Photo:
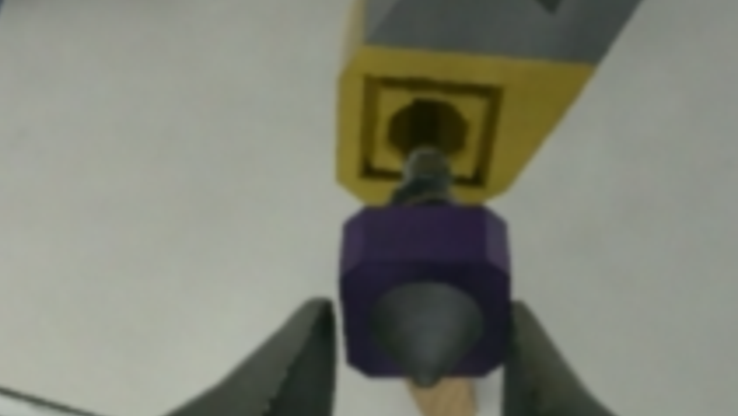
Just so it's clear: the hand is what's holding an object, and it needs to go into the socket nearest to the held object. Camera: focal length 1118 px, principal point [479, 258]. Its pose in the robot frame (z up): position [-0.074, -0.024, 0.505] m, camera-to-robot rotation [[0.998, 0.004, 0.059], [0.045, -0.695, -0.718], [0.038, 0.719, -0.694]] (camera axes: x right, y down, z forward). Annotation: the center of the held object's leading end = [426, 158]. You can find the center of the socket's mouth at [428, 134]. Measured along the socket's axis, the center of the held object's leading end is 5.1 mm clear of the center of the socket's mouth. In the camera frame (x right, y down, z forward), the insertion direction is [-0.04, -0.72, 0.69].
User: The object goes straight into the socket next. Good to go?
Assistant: No. Tilt the object's tail end 3.7 deg farther from the camera, pivoting on its leading end. Then push it straight in.

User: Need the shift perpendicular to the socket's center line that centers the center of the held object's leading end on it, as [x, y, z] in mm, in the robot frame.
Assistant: [0.3, 0.3, 0.0]

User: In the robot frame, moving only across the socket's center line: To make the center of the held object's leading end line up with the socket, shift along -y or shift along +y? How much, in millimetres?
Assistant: +y, 0.3 mm

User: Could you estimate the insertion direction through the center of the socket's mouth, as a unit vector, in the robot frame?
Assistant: [0.00, 0.00, -1.00]

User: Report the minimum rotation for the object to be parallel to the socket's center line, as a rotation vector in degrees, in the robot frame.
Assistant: [4, 0, 0]

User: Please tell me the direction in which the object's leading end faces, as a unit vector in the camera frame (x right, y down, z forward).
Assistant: [-0.03, -0.67, 0.74]

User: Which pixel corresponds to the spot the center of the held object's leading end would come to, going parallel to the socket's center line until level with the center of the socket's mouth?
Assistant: [426, 136]

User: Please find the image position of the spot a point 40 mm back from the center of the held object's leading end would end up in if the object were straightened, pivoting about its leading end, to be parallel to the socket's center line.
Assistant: [427, 372]
